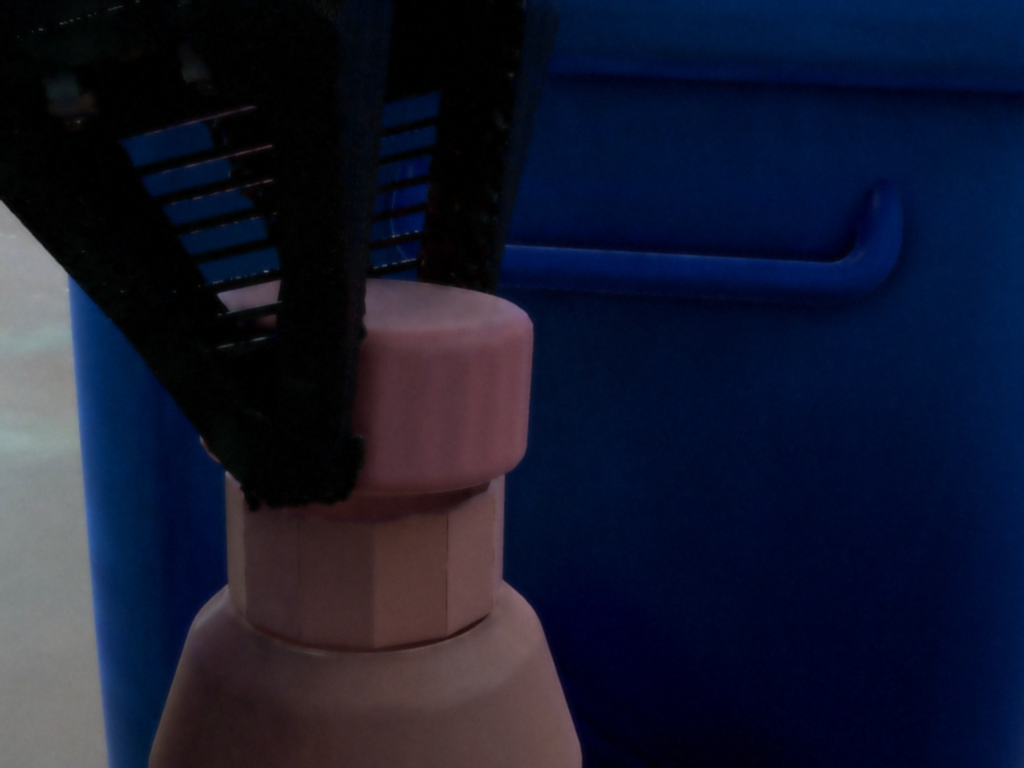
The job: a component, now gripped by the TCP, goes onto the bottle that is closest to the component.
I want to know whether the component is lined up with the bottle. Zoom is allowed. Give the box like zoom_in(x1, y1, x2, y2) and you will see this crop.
zoom_in(30, 100, 630, 700)
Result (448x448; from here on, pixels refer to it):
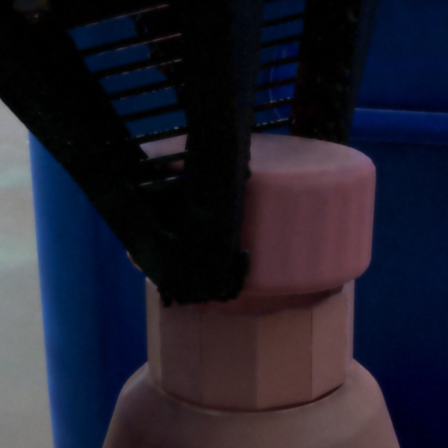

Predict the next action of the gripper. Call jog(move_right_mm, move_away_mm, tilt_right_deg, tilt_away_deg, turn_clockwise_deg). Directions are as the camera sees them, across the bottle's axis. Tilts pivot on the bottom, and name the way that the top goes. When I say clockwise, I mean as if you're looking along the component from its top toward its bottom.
jog(0.4, 10.0, -3, -6, 0)
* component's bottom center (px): (248, 264)
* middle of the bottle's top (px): (250, 275)
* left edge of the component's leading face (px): (129, 260)
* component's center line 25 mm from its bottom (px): (253, 153)
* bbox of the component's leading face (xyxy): [129, 237, 366, 297]
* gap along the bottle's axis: 6.5 mm
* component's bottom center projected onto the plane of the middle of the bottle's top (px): (248, 292)
